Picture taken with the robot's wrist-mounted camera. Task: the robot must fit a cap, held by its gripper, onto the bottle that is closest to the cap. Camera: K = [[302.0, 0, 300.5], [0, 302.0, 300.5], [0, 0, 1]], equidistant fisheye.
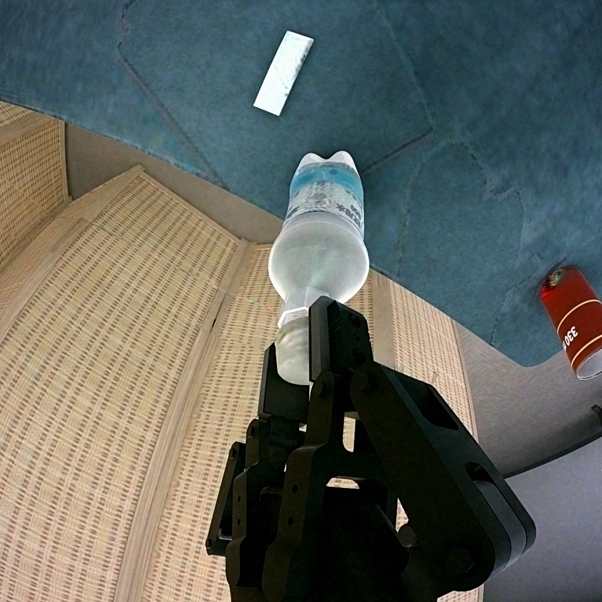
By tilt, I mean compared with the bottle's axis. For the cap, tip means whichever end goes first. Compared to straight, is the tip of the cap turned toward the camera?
Yes

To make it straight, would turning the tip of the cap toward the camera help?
No

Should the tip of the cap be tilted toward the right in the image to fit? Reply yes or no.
yes

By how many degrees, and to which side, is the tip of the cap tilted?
12.7° to the left
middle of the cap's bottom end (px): [309, 337]
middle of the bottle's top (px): [305, 326]
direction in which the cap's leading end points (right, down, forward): [-0.10, -0.76, 0.64]
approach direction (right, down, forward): [0.12, -0.71, 0.70]
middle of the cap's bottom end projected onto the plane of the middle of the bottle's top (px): [310, 328]
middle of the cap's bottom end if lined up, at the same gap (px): [304, 335]
